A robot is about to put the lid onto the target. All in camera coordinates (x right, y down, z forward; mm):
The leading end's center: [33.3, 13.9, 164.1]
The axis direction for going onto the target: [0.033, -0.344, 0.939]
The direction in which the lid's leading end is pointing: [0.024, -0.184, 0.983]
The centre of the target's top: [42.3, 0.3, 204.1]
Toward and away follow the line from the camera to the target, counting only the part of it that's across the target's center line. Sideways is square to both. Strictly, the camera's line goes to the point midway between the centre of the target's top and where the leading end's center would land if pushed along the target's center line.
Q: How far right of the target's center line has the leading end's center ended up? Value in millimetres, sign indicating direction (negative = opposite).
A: -6
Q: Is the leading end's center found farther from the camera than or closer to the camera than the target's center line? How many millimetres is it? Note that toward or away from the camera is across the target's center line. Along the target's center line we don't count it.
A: 4 mm closer
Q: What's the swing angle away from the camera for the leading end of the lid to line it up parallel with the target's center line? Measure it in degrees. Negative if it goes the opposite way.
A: -8
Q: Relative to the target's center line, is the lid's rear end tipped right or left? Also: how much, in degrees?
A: 4 degrees right
